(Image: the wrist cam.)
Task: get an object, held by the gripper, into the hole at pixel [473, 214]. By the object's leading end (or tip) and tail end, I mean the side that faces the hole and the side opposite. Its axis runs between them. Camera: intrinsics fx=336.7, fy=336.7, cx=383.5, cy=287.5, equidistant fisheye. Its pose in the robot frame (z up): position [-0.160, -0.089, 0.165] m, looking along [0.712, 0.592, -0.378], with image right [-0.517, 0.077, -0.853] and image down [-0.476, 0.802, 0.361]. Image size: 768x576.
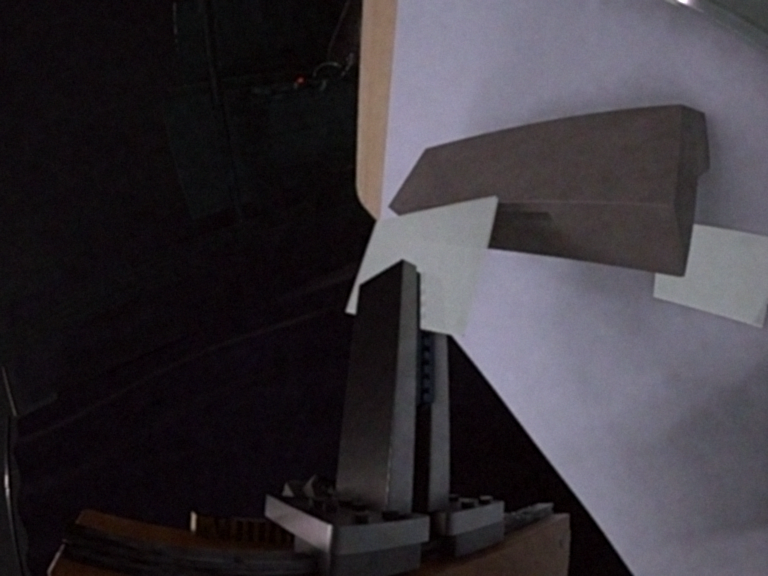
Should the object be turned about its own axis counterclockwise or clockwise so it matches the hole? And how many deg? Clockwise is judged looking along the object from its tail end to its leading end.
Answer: Counterclockwise, 0.6 degrees
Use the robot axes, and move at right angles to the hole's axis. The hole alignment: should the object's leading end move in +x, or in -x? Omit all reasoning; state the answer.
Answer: -x
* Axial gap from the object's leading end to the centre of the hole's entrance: 7.7 mm
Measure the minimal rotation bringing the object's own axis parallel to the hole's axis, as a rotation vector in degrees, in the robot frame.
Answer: [7, 10, -5]
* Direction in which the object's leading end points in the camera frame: [0.29, -0.94, 0.16]
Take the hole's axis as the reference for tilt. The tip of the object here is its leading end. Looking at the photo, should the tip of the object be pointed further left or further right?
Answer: It should be pointed further right.
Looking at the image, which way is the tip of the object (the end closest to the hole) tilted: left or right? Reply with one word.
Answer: left
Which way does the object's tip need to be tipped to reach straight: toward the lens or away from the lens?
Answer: Toward the lens, by 1.8°.
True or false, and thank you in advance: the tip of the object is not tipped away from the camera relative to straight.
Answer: False
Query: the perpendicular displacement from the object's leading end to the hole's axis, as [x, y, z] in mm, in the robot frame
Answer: [-11.0, 6.6, -8.1]
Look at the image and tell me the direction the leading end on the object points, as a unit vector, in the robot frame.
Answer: [0.41, -0.64, -0.65]
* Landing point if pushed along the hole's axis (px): (436,193)
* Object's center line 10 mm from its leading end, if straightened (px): (412,233)
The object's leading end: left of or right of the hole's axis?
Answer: Left
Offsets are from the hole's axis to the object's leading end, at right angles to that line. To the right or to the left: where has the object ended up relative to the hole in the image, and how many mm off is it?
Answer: To the left, 15.2 mm
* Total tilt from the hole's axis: 13.5 degrees
